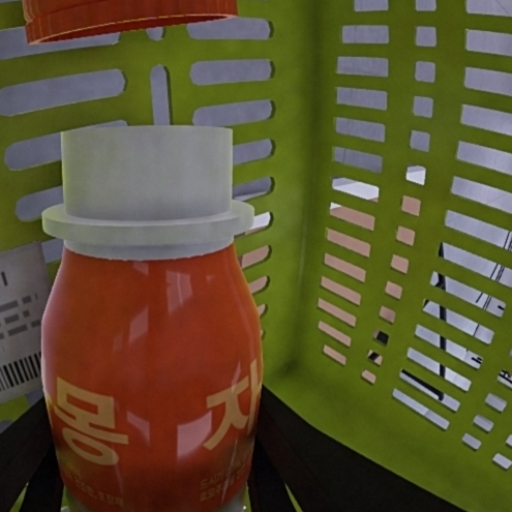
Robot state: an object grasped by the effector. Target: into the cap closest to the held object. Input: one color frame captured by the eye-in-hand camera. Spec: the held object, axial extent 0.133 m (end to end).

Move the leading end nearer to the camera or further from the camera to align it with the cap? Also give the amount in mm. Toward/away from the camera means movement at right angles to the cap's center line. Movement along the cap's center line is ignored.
Hard to tell from this view: probably between 15 mm nearer and 3 mm further. A closer look or another angle would help.
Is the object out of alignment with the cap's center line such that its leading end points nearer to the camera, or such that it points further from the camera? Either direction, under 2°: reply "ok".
Further
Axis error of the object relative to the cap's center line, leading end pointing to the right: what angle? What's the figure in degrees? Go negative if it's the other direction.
+6.5
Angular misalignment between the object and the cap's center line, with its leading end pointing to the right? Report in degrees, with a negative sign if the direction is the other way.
+6.5
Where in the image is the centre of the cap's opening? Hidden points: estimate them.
[132, 26]
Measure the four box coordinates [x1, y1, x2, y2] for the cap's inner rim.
[38, 15, 227, 42]
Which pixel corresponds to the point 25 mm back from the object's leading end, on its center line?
[149, 251]
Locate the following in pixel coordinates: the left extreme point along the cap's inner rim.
[39, 42]
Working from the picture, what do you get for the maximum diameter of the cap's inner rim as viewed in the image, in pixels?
190 px
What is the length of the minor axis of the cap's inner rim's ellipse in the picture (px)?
11 px
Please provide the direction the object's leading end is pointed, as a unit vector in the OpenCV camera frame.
[-0.01, -0.96, -0.27]
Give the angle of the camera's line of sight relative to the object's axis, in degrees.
87.5°
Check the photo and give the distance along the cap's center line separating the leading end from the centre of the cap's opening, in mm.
21 mm
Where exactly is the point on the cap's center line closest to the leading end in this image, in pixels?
[146, 130]
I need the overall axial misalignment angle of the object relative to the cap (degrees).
15.6°
